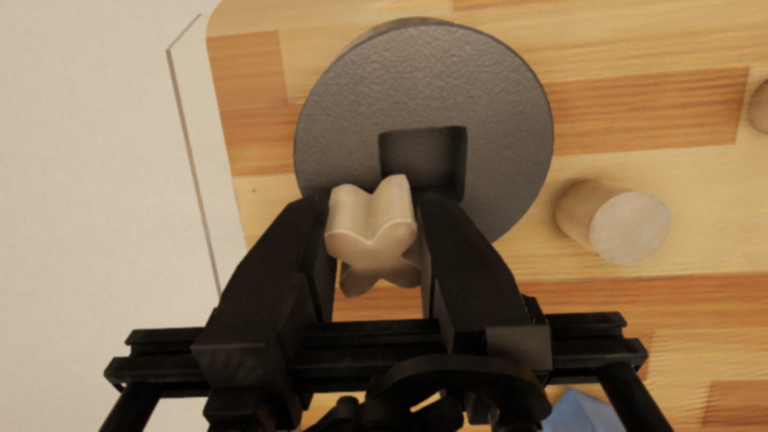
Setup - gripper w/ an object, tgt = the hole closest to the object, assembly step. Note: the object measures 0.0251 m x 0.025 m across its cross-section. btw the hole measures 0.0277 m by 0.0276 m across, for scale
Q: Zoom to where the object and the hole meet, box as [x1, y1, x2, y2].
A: [200, 30, 520, 350]
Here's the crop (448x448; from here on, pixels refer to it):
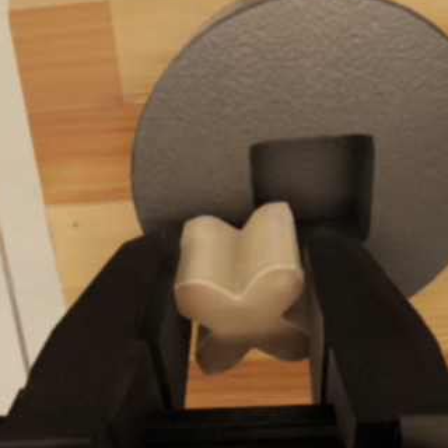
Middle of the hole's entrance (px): [312, 196]
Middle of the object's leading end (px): [246, 252]
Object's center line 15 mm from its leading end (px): [246, 291]
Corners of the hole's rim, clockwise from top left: [246, 141], [377, 132], [369, 243], [255, 251]
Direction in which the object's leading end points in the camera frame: [-0.01, -0.56, 0.83]
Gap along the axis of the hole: 2.1 mm
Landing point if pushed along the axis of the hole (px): [246, 248]
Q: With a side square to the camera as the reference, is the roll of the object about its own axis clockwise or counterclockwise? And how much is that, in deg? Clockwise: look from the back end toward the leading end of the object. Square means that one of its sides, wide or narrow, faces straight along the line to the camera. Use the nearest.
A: 13° counterclockwise
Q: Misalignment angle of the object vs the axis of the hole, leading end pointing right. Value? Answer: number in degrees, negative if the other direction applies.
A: 0
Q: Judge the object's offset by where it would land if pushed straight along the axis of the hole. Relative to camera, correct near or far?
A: Near
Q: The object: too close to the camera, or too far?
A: Too far
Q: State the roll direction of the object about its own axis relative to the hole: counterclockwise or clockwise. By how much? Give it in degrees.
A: 8° counterclockwise
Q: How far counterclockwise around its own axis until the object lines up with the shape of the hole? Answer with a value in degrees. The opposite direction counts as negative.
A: -8
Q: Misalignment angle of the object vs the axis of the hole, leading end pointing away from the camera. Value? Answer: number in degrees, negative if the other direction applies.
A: -1
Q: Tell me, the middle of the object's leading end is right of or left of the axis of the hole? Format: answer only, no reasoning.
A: Left
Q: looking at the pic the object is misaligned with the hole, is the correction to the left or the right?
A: to the right
